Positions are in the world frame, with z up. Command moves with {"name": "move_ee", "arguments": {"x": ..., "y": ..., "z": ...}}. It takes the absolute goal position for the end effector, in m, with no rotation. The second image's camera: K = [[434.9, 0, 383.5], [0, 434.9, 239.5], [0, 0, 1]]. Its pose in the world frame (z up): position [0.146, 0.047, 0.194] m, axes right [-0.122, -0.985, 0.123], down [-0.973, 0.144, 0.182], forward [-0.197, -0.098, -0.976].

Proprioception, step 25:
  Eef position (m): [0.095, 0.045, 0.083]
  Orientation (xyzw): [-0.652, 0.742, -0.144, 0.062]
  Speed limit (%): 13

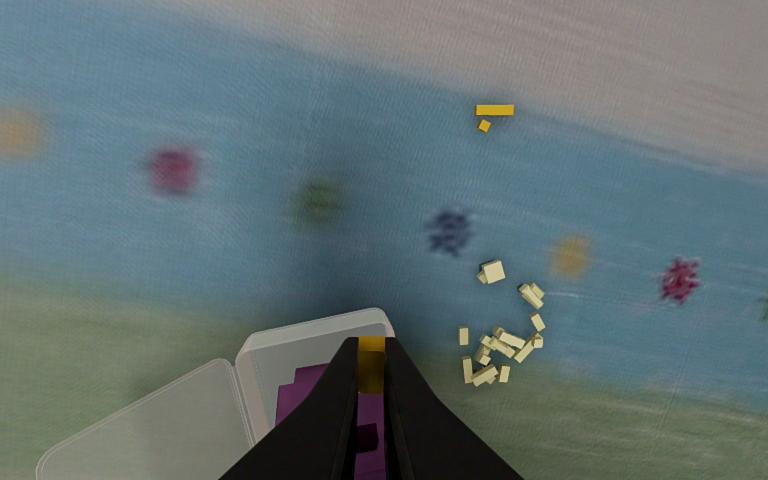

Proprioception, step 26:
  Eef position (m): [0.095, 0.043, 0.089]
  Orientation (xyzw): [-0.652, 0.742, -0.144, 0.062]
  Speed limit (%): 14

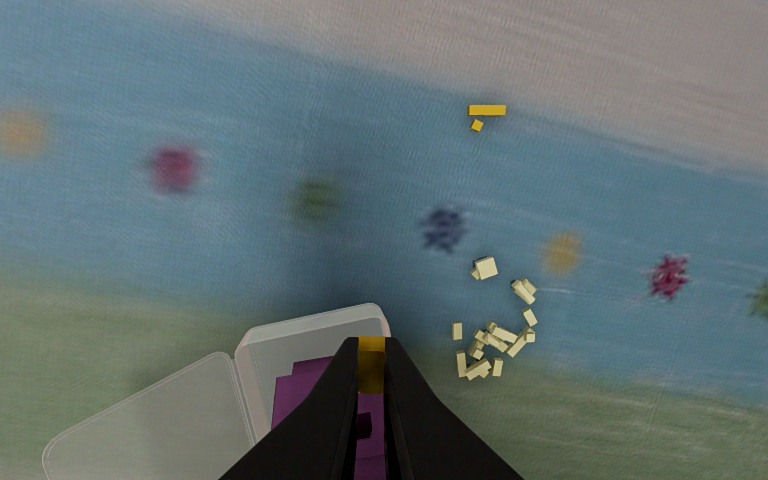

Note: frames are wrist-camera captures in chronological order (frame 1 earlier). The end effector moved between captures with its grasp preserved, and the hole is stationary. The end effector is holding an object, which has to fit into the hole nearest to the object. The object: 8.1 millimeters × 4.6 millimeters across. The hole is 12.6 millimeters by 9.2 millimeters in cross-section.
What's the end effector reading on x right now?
0.095 m
